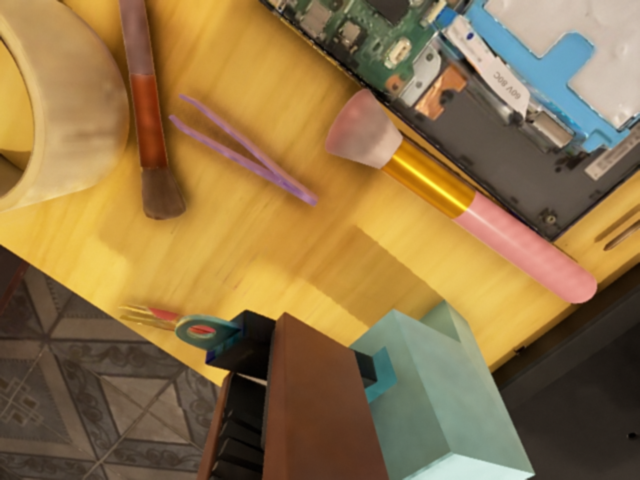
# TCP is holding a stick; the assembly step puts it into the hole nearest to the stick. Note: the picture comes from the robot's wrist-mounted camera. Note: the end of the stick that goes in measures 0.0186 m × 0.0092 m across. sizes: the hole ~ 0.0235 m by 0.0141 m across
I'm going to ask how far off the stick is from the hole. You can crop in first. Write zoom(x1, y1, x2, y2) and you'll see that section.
zoom(160, 210, 430, 480)
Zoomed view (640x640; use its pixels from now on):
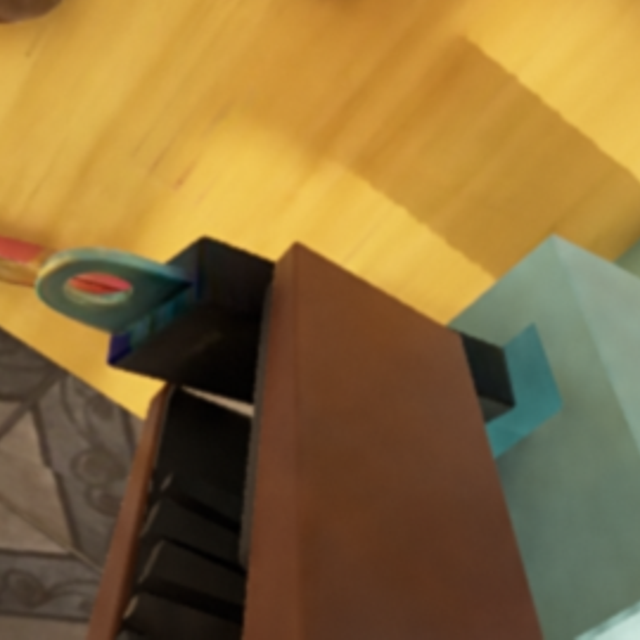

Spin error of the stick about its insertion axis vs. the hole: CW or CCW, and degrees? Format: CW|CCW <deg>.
CW 6.6

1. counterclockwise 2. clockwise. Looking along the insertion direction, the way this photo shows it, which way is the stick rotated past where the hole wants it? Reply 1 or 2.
2

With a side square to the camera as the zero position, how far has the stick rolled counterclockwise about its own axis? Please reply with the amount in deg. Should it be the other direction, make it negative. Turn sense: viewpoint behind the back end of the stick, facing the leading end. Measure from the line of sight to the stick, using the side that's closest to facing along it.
35.5

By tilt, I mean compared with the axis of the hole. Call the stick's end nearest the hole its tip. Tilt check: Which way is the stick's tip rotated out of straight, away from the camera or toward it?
The tip is rotated 1.6° away from the camera.

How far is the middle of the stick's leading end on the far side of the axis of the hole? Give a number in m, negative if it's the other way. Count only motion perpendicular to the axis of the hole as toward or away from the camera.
0.0045

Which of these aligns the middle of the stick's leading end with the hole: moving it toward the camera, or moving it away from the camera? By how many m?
Toward, 0.0045 m

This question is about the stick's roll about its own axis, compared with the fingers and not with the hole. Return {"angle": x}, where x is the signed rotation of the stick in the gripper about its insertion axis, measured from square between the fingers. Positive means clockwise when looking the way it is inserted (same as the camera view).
{"angle": 10.7}

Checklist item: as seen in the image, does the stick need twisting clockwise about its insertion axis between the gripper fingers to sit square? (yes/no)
No

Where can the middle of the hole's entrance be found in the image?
(492, 405)

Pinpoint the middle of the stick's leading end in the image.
(469, 402)

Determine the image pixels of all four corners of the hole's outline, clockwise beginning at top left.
(431, 403), (533, 321), (564, 407), (450, 490)

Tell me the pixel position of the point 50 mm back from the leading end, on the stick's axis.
(184, 307)

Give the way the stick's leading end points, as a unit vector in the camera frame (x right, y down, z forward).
[0.75, 0.43, 0.50]

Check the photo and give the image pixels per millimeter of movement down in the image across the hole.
7.1

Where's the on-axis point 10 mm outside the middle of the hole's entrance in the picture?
(443, 388)

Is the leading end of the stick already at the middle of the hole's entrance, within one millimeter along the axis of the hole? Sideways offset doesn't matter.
Yes

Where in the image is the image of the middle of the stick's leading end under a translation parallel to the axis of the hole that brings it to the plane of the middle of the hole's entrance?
(471, 403)
